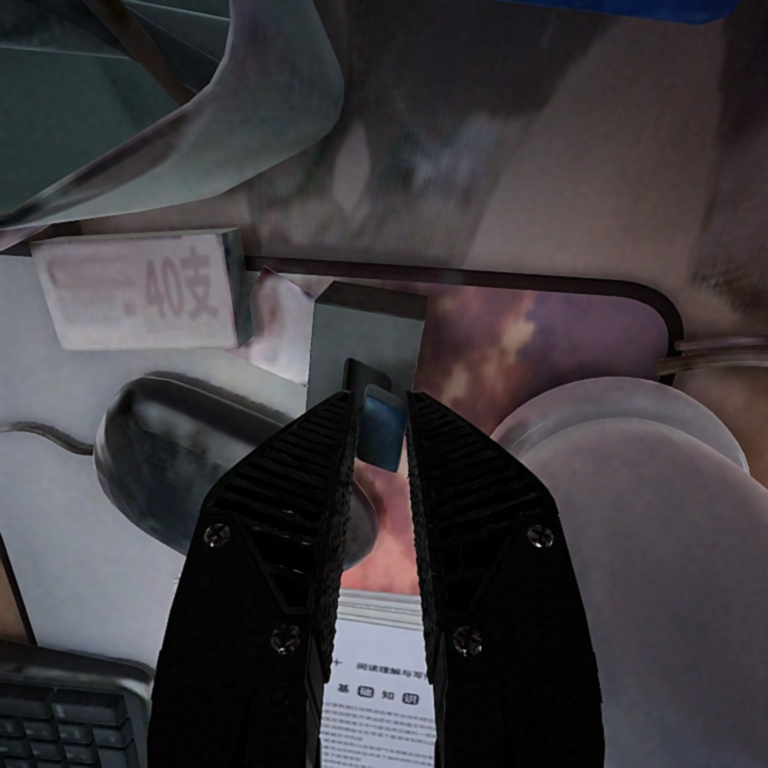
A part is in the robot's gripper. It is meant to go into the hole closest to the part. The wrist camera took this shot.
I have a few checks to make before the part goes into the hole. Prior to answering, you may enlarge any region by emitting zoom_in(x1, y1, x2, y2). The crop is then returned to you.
zoom_in(290, 310, 470, 490)
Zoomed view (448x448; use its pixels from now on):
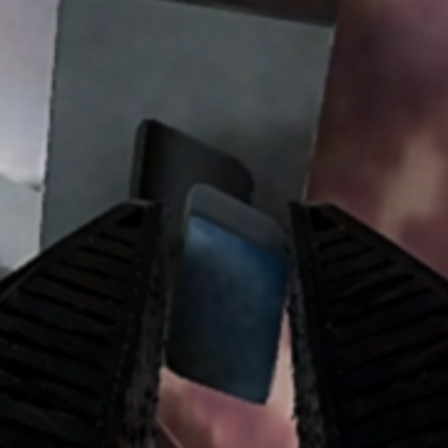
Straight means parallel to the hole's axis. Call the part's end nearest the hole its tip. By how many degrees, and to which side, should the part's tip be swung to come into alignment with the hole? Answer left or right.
3 degrees, right
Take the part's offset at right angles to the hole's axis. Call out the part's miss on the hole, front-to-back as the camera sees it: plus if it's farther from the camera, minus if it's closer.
-2 mm
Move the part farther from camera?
Yes
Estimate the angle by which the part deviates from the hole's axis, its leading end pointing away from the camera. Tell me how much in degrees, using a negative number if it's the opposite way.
12
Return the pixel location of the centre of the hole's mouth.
[189, 215]
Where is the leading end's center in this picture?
[230, 270]
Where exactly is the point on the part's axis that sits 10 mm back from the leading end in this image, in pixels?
[229, 297]
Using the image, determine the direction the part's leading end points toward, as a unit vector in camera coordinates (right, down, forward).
[0.01, -0.23, 0.97]
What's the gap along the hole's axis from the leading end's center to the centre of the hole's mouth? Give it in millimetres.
15 mm
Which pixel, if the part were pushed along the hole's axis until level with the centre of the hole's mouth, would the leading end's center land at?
[243, 215]
